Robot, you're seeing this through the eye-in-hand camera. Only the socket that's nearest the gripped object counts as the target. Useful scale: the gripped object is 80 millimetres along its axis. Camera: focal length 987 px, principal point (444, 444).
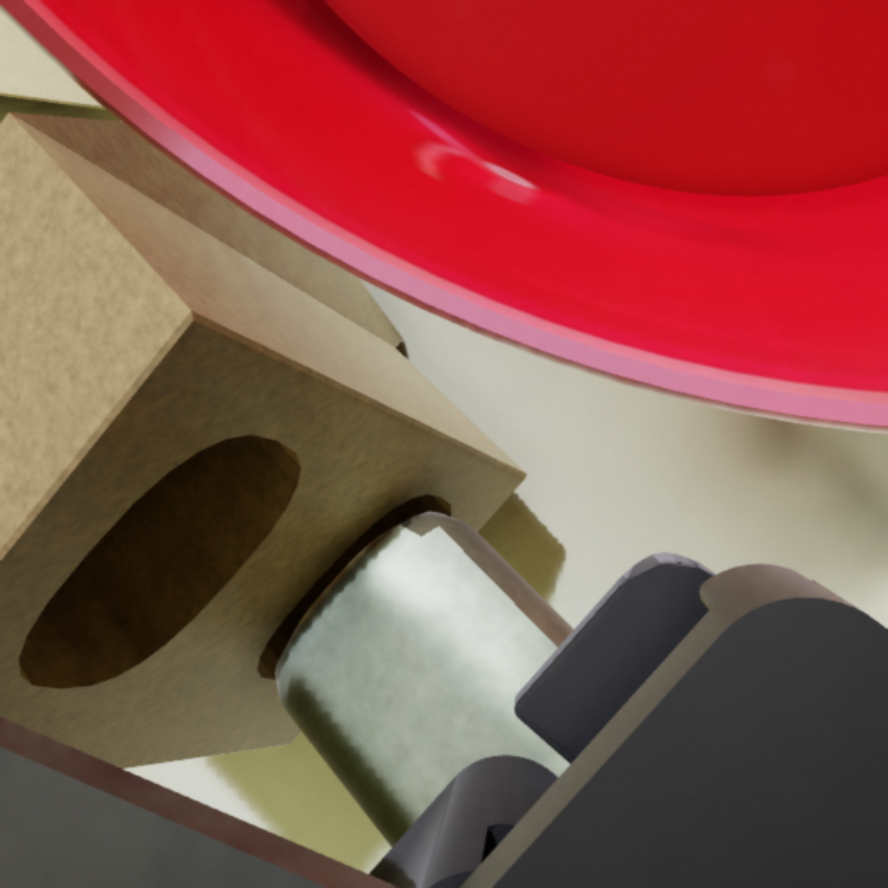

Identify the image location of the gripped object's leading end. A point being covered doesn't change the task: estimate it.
(354, 588)
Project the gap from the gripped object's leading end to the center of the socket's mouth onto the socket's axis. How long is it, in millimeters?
1.1 mm
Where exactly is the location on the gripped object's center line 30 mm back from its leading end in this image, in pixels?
(463, 710)
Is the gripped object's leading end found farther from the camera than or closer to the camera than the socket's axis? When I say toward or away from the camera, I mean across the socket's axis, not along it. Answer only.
Closer
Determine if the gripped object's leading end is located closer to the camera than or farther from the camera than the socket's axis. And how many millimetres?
Closer, 4.3 mm
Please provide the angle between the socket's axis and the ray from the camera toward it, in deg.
67°
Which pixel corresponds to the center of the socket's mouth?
(357, 589)
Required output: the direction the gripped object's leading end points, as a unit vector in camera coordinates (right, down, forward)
[-0.65, -0.63, 0.43]
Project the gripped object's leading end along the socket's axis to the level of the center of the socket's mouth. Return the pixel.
(350, 583)
